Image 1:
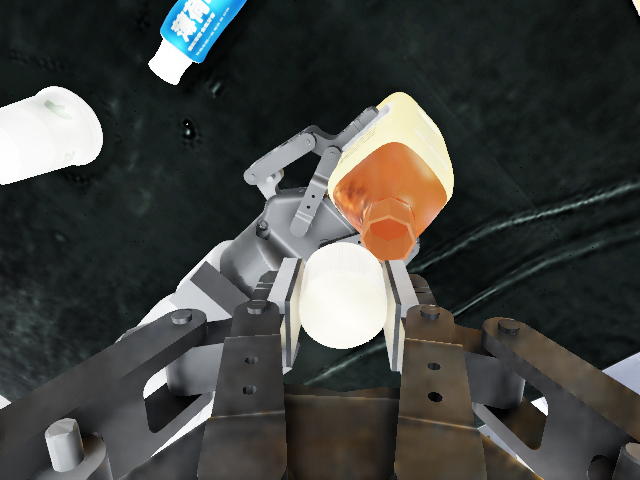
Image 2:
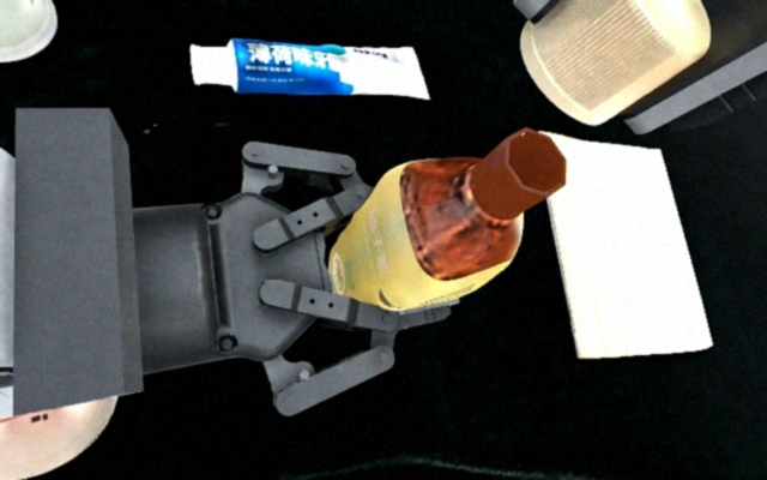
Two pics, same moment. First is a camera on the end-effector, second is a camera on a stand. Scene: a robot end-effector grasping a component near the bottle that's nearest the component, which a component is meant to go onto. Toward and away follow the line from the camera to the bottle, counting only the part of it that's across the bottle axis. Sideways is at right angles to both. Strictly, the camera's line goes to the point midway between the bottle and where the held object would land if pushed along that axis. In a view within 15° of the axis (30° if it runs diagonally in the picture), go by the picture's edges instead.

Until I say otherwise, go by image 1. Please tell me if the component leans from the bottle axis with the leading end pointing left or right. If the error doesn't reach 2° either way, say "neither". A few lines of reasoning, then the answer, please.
Leading end at [343, 278]
20 mm back along its center line: [343, 304]
If it were straight, that would be at [336, 309]
The difference has a component of 6.0 px right
At about 2.93 px/mm, that's 6.0 / 2.93 = 2.0 mm
Its back end leans asin(2.0 / 20) = 6° that way, so its leading end points left
Answer: left

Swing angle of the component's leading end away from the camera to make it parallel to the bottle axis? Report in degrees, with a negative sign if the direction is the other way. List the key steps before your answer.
If it were straight, the component would be seen about 33° from end-on
It's seen about 26° from end-on
Its back end leans 33 - 26 = 7° towards the camera, so its leading end points away from the camera
Answer: -7

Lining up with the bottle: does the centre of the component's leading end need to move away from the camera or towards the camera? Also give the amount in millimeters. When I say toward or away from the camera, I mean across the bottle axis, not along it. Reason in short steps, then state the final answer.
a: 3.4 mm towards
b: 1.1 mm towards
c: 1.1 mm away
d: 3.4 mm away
Image 1: leading end at [343, 278], bottle at [387, 240]
Image 2: leading end at [565, 71], bottle at [536, 161]
Let g be the gap along the axis, d the offset away from image 1's camera, and s the offset to the right in image 1
s ≈ -15.4 mm
In image 1 it looks 15.7 mm out along the axis: 0.45 g + 0.89 d + 0.08 s = 15.7
In image 2 it looks 17.8 mm out along the axis: 0.73 g - 0.66 d + 0.17 s = 17.8
Solving: g = 31.0 mm, d = 3.4 mm
Answer: a
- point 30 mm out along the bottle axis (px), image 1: [385, 276]
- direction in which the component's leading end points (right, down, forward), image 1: [0.06, -0.36, 0.93]
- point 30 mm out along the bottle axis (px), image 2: [611, 108]
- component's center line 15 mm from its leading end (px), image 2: [620, 28]
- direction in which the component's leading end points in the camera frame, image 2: [-0.45, 0.30, 0.84]
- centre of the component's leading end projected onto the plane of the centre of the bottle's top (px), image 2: [496, 135]
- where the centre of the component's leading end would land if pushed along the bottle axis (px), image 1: [352, 242]

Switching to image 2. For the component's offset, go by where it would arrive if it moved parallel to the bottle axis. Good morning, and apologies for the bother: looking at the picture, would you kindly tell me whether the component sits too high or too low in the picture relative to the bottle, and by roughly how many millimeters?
Too high, by 14.6 mm

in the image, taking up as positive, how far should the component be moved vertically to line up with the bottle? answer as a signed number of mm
-14.6 mm

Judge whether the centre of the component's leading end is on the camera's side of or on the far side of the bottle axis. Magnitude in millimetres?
6.1 mm to the camera's side
